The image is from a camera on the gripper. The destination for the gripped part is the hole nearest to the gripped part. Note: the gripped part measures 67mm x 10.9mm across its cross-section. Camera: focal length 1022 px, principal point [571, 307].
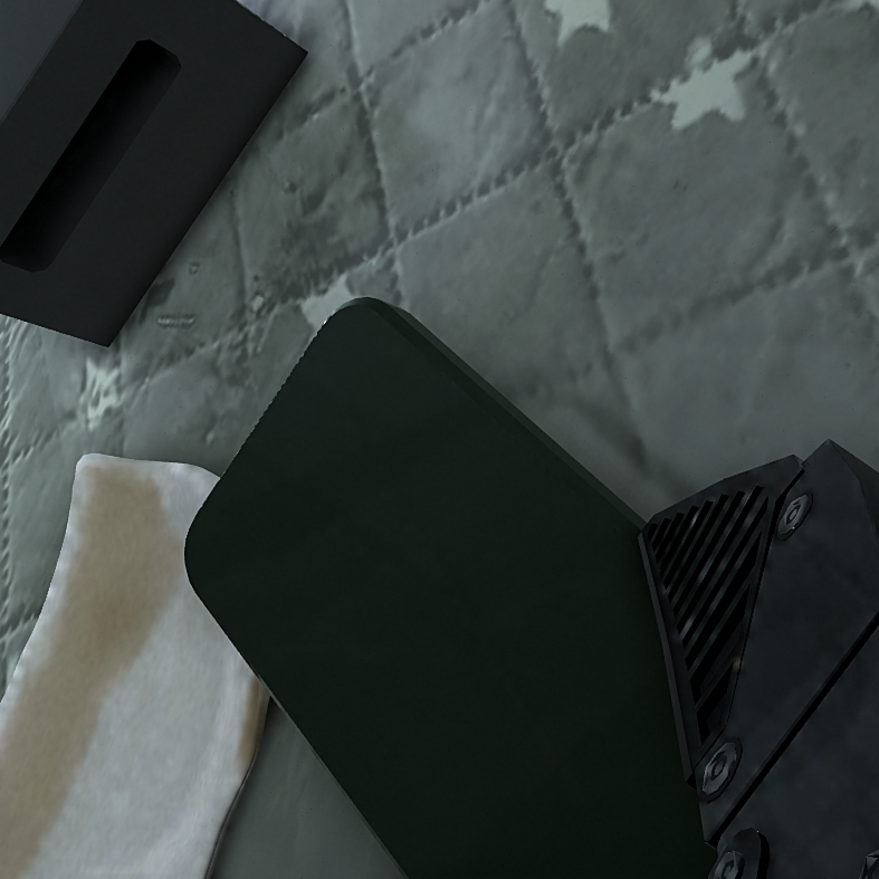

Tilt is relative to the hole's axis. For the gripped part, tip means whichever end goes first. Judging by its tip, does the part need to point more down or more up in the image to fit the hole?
down
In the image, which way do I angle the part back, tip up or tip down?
Tip down
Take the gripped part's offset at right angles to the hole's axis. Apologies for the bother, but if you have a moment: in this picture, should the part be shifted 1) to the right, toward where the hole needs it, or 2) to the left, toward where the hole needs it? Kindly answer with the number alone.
1
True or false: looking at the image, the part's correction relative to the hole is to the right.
True
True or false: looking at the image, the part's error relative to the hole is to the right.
False
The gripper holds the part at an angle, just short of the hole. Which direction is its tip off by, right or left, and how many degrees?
Left, 4 degrees
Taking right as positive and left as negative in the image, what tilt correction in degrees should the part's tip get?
4°
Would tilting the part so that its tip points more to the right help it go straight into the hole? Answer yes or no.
yes
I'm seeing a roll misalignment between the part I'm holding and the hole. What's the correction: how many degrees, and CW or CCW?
2° CW
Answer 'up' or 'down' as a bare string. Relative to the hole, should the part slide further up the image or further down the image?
up
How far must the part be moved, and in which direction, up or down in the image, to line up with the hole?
4 mm up
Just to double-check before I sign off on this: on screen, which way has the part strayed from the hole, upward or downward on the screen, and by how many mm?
Downward, 4 mm
